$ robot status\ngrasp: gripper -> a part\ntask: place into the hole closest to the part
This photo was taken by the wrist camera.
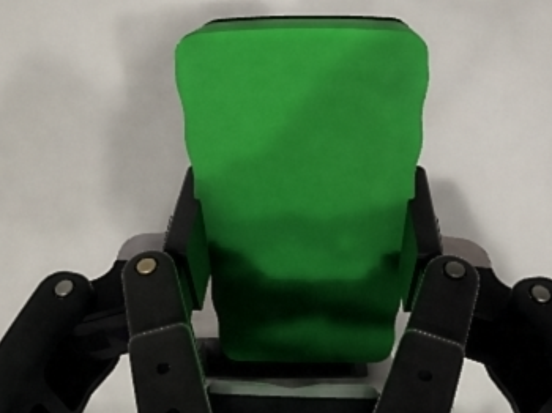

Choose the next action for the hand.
Swing the part's back end 11 degrees further from the camera, pivoting on its leading end. Roll it 2 degrees anticlockwise, as seen from its back end. Move the part 1.21 cm to the left and 0.43 cm further from the camera. Then push it straight in.
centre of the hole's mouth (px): (273, 356)
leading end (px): (307, 342)
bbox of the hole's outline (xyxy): [189, 338, 355, 376]
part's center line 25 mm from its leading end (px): (306, 284)
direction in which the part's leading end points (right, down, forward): [0.01, 0.73, 0.68]
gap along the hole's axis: 0.85 cm
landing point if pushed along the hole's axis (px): (308, 362)
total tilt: 11 degrees
